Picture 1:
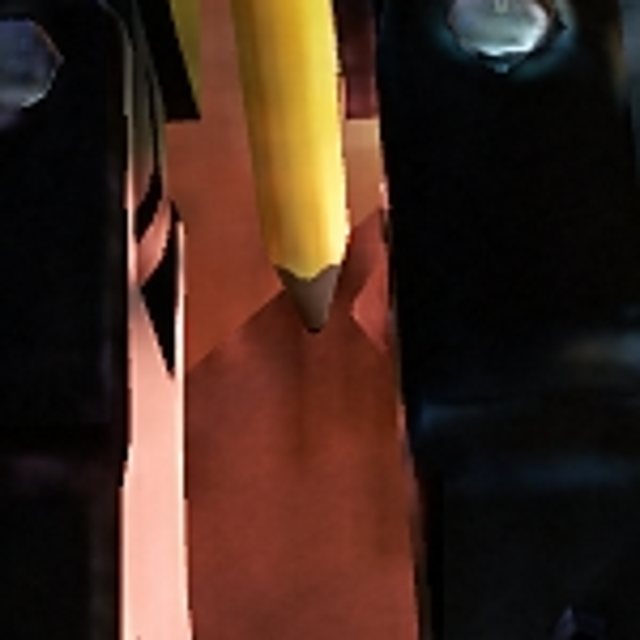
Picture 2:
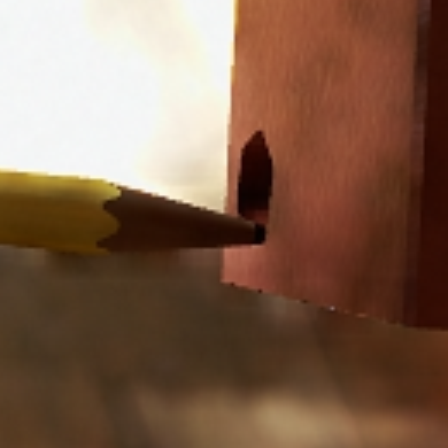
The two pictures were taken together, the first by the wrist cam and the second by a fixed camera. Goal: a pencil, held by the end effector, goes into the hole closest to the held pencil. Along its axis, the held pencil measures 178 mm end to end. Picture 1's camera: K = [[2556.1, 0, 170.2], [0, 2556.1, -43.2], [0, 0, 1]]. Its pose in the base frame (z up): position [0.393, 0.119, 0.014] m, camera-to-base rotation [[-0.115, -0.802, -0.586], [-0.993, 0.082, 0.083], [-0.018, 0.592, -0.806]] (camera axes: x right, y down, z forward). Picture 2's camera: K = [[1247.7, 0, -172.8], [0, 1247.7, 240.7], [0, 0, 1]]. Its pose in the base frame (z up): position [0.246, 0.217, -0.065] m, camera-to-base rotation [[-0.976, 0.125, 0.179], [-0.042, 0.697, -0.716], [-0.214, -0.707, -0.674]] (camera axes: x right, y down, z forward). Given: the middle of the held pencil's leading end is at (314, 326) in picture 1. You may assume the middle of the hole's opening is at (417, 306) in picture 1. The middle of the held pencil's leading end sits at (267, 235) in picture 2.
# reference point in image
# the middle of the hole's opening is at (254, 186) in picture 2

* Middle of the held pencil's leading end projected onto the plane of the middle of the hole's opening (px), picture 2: (279, 235)
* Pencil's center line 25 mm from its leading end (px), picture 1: (299, 186)
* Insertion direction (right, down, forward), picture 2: [1.00, 0.03, -0.03]
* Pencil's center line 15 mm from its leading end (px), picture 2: (114, 218)
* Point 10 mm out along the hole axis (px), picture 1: (412, 244)
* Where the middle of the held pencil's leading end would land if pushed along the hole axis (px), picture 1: (315, 333)
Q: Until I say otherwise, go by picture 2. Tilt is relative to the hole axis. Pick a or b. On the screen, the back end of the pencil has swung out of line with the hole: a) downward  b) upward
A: b
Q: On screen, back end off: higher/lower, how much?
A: Higher, 4°
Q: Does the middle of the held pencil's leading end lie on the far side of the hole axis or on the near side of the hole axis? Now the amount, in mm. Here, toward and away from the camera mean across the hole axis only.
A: 8.6 mm to the near side
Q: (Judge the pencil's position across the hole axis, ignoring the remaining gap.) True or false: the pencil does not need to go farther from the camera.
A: False
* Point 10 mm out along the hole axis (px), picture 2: (157, 184)
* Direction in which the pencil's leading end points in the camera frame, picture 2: [0.99, 0.11, 0.02]
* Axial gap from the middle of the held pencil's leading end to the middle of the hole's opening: 1.2 mm
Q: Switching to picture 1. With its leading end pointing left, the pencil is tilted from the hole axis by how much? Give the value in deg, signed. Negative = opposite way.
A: +1
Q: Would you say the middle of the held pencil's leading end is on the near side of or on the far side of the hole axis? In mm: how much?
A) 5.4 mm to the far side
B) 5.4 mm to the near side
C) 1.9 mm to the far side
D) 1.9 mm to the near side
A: D
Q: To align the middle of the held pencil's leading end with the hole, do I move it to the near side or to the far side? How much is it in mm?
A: 1.9 mm to the far side
